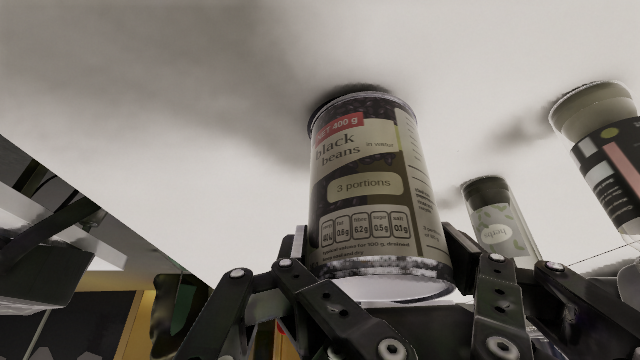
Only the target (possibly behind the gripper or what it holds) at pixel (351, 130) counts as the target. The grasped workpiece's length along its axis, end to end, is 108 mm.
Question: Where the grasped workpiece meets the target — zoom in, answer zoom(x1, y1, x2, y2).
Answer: zoom(200, 10, 550, 360)
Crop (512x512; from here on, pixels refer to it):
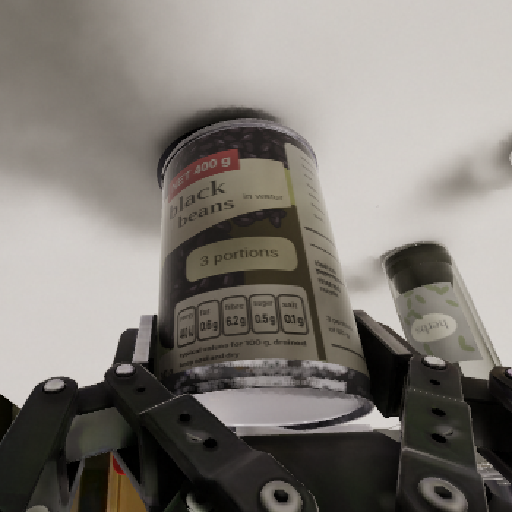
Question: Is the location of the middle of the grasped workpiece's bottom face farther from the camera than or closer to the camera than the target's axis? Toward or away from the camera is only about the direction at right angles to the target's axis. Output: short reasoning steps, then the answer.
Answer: Leading end at x=237, y=181, target at x=221, y=176
Gap along the axis ≈ 9.3 mm
Pushed straight on, it lands at x=236, y=167
Its miss has a component of 7.3 px closer to the camera
Scale that way ≈ 1.37 px/mm
Offset = 7.3 / 1.37 = 5.3 mm
Answer: closer
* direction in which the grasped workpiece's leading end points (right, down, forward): [0.01, -0.83, 0.55]
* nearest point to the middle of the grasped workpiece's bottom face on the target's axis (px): x=223, y=190
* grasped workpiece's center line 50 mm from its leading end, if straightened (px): x=248, y=269
